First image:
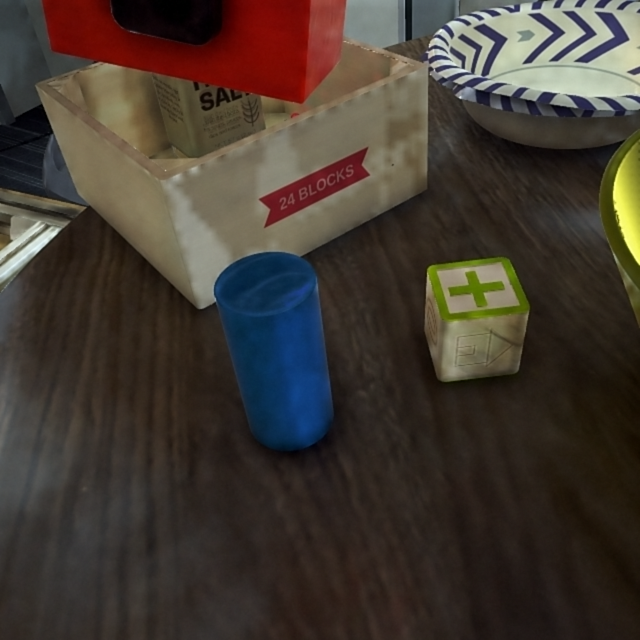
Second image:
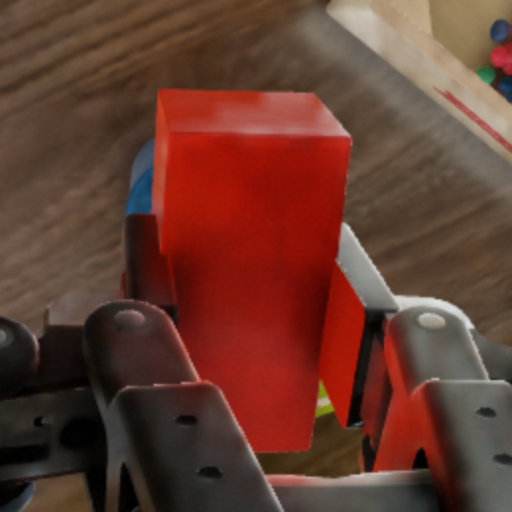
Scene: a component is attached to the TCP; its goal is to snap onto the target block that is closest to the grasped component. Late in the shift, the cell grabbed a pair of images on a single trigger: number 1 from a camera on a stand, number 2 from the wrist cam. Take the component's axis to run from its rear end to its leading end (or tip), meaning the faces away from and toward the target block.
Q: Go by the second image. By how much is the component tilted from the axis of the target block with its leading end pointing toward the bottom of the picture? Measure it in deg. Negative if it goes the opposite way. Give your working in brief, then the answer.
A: Leading end at (224, 239)
20 mm back along its center line: (240, 284)
If it were straight, that would be at (233, 266)
The difference has a component of 18.1 px toward the bottom of the picture
At about 5.49 px/mm, that's 18.1 / 5.49 = 3.3 mm
Its rear end leans asin(3.3 / 20) = 9° that way, so its leading end points toward the top of the picture
So: -9
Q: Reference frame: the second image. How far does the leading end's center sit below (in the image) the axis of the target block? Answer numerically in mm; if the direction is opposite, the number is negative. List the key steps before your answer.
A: Leading end at (224, 239), target block at (182, 214)
Gap along the axis ≈ 61.1 mm
Pushed straight on, it lands at (207, 182)
Its miss has a component of 31.5 px toward the top of the picture
Scale that way ≈ 3.77 px/mm
Offset = 31.5 / 3.77 = 8.4 mm
So: -8.4
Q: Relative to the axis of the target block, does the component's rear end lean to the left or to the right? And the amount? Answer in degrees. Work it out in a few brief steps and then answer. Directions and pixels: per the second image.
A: Leading end at (224, 239)
20 mm back along its center line: (240, 284)
If it were straight, that would be at (233, 266)
The difference has a component of 7.7 px to the right
At about 5.75 px/mm, that's 7.7 / 5.75 = 1.3 mm
Its rear end leans asin(1.3 / 20) = 4° that way, so its leading end points to the left
So: 4° right
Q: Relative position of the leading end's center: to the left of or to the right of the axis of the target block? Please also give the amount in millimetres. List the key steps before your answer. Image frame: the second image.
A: Leading end at (224, 239), target block at (182, 214)
Gap along the axis ≈ 61.1 mm
Pushed straight on, it lands at (207, 182)
Its miss has a component of 25.3 px to the right
Scale that way ≈ 3.86 px/mm
Offset = 25.3 / 3.86 = 6.6 mm
So: 6.6 mm right
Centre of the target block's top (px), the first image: (264, 281)
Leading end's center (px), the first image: (200, 57)
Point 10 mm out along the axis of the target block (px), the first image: (259, 253)
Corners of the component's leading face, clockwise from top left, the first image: (48, 52), (117, 17), (341, 61), (302, 106)
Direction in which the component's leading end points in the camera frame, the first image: [-0.09, 0.75, 0.65]
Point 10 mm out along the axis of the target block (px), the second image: (183, 222)
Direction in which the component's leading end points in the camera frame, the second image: [-0.07, -0.20, 0.98]
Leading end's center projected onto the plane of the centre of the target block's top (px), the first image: (244, 265)
